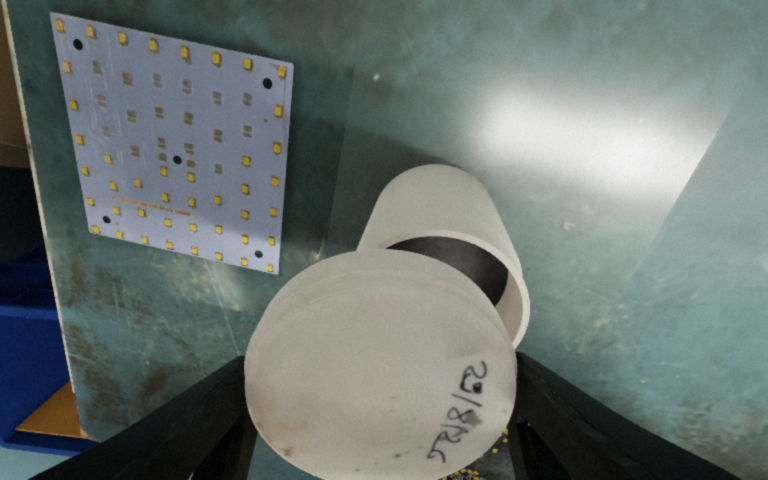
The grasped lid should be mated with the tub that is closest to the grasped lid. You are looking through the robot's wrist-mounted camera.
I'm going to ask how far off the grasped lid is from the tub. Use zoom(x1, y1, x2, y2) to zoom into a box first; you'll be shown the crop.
zoom(230, 70, 640, 480)
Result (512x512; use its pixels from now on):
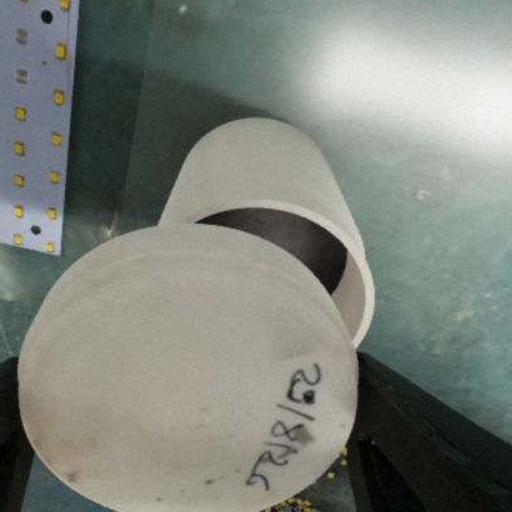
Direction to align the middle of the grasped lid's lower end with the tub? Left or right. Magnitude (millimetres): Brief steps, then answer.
Leading end at (188, 357), tub at (254, 304)
Gap along the axis ≈ 15.7 mm
Pushed straight on, it lands at (196, 310)
Its miss has a component of 56.7 px left
Scale that way ≈ 4.3 px/mm
Offset = 56.7 / 4.3 = 13.2 mm
Final answer: right, 13.2 mm
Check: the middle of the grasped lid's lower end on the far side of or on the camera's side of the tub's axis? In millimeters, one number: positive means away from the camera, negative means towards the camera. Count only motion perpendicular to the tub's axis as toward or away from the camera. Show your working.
Leading end at (188, 357), tub at (254, 304)
Gap along the axis ≈ 15.7 mm
Pushed straight on, it lands at (196, 310)
Its miss has a component of 11.8 px away from the camera
Scale that way ≈ 3.5 px/mm
Offset = 11.8 / 3.5 = 3.4 mm
Final answer: 3.4
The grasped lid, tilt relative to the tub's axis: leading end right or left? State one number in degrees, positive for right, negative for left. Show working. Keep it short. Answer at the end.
Leading end at (188, 357)
10 mm back along its center line: (188, 394)
If it were straight, that would be at (182, 394)
The difference has a component of 6.2 px right
At about 5.34 px/mm, that's 6.2 / 5.34 = 1.2 mm
Its rear end leans asin(1.2 / 10) = 7° that way, so its leading end points left
Final answer: -7
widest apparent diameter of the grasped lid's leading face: 306 px
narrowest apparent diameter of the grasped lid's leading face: 238 px
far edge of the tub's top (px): (244, 390)
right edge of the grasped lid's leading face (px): (339, 362)
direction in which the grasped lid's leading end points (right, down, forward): [0.00, -0.42, 0.91]
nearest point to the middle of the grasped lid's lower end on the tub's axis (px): (254, 351)
